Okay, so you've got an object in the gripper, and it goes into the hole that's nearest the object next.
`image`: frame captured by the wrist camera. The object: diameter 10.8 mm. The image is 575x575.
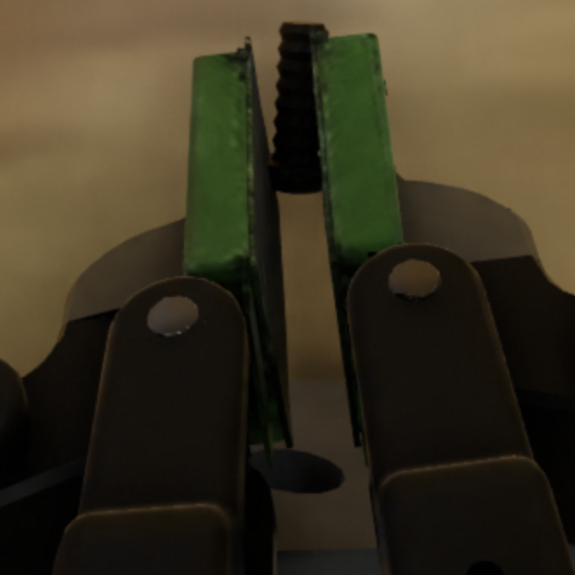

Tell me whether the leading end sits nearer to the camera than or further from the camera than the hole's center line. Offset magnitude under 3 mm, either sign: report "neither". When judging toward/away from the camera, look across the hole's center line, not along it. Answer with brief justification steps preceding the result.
Leading end at (294, 190), hole at (292, 470)
Gap along the axis ≈ 33.6 mm
Pushed straight in, it lands at (262, 494)
Its miss has a component of 27.7 px nearer to the camera
Scale that way ≈ 3.51 px/mm
Offset = 27.7 / 3.51 = 7.9 mm
So: nearer

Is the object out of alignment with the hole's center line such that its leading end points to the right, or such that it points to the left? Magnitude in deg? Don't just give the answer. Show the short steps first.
Leading end at (294, 190)
10 mm back along its center line: (299, 103)
If it were straight, that would be at (303, 104)
The difference has a component of 4.6 px to the left
At about 8.41 px/mm, that's 4.6 / 8.41 = 0.5 mm
Its rear end leans asin(0.5 / 10) = 3° that way, so its leading end points to the right
So: 3° right

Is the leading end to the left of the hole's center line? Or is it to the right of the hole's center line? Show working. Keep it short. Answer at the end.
Leading end at (294, 190), hole at (292, 470)
Gap along the axis ≈ 33.6 mm
Pushed straight in, it lands at (262, 494)
Its miss has a component of 27.7 px to the left
Scale that way ≈ 8.55 px/mm
Offset = 27.7 / 8.55 = 3.2 mm
So: left
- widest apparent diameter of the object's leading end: 79 px
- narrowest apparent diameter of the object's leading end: 15 px
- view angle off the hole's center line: 69°
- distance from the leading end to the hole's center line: 8.5 mm
